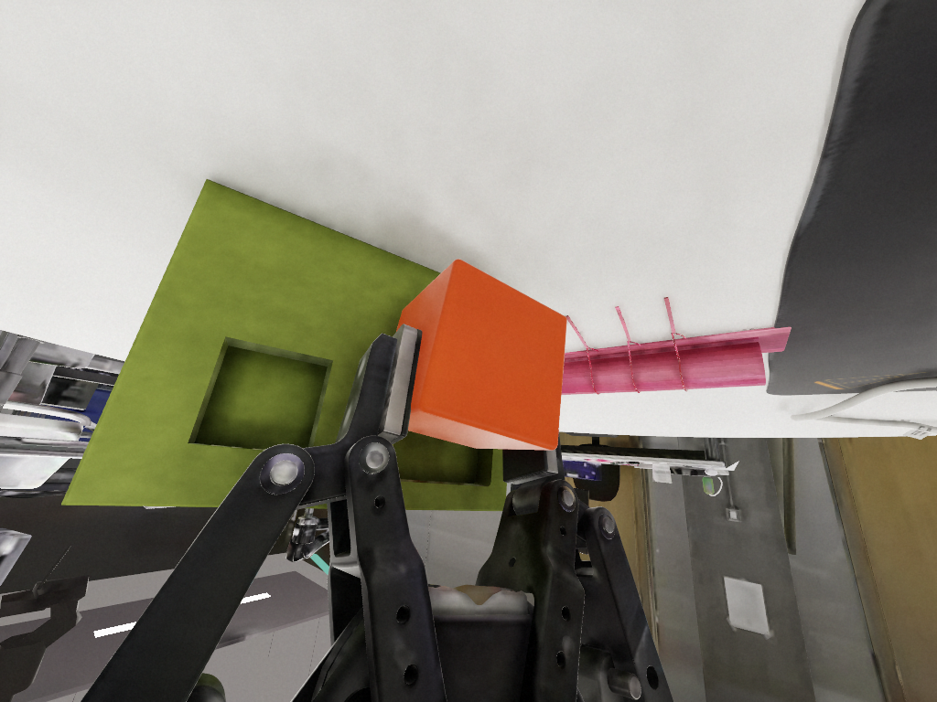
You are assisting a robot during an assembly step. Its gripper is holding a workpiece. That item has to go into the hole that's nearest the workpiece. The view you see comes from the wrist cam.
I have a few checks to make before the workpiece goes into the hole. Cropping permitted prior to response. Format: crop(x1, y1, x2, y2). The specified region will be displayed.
crop(230, 180, 620, 570)
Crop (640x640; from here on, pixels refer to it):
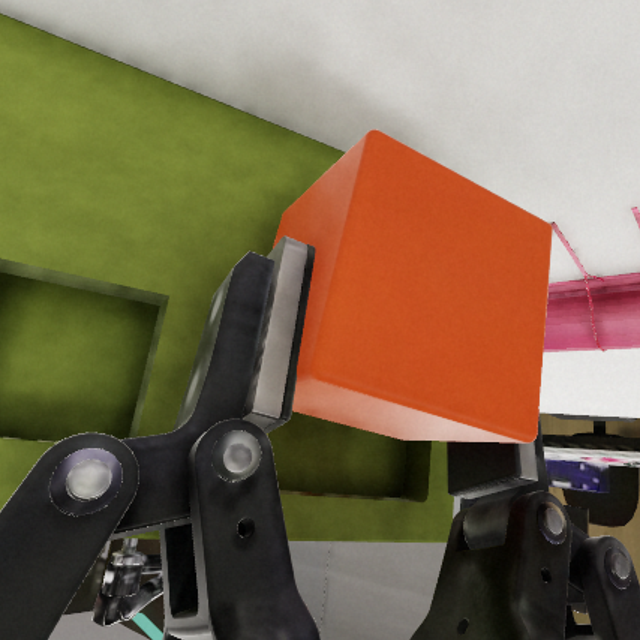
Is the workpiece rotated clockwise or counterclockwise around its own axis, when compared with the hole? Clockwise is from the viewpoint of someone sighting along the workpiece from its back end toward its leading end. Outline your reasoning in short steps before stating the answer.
Across its leading end, its midline runs from [322, 419] to [362, 245]
Matched to the hole, that would run from [332, 421] to [354, 242]
So it's rolled about 6° clockwise
Answer: clockwise
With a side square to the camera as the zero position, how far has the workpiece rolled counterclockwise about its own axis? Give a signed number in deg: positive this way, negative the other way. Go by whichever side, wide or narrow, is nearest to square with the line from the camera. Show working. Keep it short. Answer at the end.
Across its leading end, its midline runs from [322, 419] to [362, 245]
Square to the camera, that would run from [375, 414] to [312, 240]
So it's rolled about 36° clockwise
Answer: -36
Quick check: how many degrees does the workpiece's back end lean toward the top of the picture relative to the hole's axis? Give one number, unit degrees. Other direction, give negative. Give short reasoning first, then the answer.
Leading end at [343, 326]
30 mm back along its center line: [403, 304]
If it were straight, that would be at [404, 306]
The difference has a component of 1.6 px toward the top of the picture
At about 4.47 px/mm, that's 1.6 / 4.47 = 0.4 mm
Its back end leans asin(0.4 / 30) = 1° that way, so its leading end points toward the bottom of the picture
Answer: 1
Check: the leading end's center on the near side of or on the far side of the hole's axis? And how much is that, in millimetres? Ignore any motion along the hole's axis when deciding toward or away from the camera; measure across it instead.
near side, 5.7 mm
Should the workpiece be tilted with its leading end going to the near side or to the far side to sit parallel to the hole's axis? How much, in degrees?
near side, 1 degree
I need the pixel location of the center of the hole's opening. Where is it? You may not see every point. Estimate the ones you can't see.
[360, 401]
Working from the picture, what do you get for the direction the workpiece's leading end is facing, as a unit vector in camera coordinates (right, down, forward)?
[-0.52, 0.24, 0.82]
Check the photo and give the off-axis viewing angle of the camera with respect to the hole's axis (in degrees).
29 degrees
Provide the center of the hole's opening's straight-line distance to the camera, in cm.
15.7 cm
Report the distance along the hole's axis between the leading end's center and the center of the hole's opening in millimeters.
8.9 mm
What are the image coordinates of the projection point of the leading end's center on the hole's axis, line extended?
[376, 400]
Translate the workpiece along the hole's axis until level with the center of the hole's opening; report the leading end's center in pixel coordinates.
[329, 331]
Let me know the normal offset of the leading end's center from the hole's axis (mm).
21.7 mm
